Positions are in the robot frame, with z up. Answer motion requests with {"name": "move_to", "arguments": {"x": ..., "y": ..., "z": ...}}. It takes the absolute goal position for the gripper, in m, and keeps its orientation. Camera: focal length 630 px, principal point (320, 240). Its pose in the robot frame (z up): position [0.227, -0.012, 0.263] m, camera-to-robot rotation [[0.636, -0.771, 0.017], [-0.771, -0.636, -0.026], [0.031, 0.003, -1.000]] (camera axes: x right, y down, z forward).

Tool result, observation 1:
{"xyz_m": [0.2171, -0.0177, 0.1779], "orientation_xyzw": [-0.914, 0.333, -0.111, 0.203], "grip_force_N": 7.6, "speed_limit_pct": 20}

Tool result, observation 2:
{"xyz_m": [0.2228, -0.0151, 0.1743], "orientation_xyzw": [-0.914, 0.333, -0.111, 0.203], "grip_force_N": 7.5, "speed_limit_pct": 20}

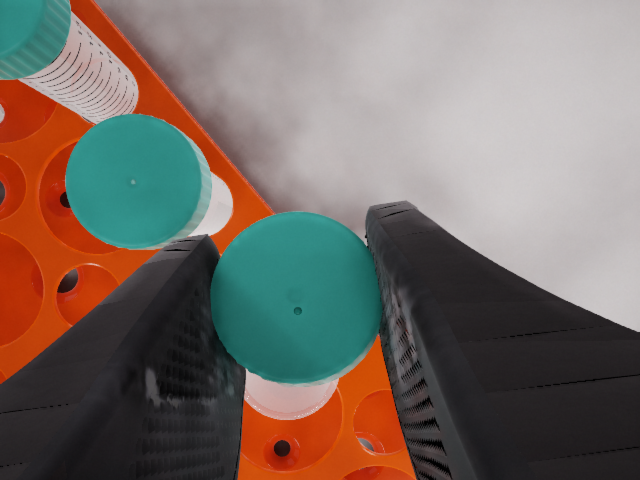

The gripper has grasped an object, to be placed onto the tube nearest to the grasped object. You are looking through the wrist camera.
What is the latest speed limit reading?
20%

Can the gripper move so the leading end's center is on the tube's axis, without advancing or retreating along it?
{"name": "move_to", "arguments": {"x": 0.2128, "y": -0.0202, "z": 0.1743}}

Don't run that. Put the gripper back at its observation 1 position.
{"name": "move_to", "arguments": {"x": 0.2171, "y": -0.0177, "z": 0.1779}}
